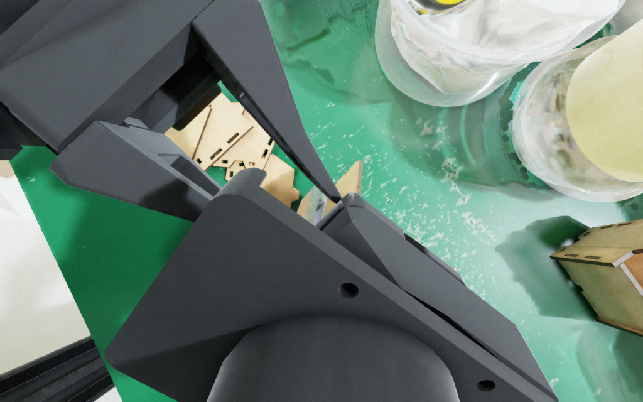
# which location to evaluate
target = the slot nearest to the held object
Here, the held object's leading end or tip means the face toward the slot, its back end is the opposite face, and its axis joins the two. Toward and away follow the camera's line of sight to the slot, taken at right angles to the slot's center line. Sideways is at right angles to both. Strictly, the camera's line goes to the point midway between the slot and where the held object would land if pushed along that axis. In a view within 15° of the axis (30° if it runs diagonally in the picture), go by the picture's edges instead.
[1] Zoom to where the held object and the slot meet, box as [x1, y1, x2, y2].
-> [260, 180, 400, 320]
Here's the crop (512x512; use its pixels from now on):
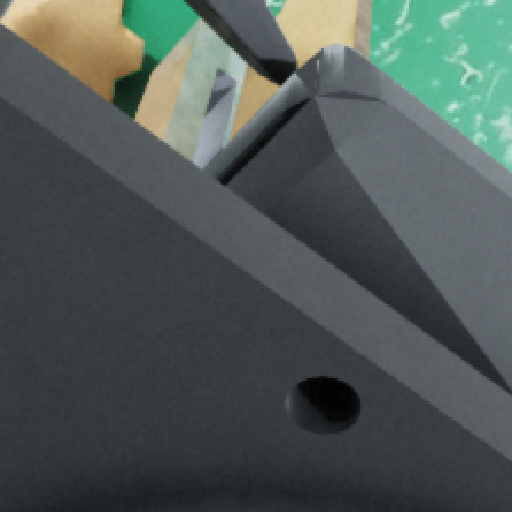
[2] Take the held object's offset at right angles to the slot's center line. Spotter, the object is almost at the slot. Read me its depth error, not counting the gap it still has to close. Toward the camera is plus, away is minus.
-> -6.9 mm
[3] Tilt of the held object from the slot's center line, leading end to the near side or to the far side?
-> far side
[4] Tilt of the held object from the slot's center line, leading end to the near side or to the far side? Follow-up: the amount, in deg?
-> far side, 3°
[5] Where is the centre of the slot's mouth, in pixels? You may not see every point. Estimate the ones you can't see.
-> (206, 160)
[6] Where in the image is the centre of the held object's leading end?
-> (240, 123)
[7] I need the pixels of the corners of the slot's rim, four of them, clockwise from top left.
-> (217, 66), (237, 81), (191, 284), (164, 265)
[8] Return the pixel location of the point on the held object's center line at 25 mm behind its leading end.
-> (339, 23)
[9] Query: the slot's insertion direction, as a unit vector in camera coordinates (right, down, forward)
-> [-0.62, 0.66, 0.42]
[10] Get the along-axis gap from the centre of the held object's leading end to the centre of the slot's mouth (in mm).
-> 5.6 mm
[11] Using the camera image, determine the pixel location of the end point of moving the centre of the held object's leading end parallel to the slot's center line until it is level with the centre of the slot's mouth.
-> (220, 145)
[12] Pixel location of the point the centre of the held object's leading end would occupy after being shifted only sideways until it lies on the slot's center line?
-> (227, 137)
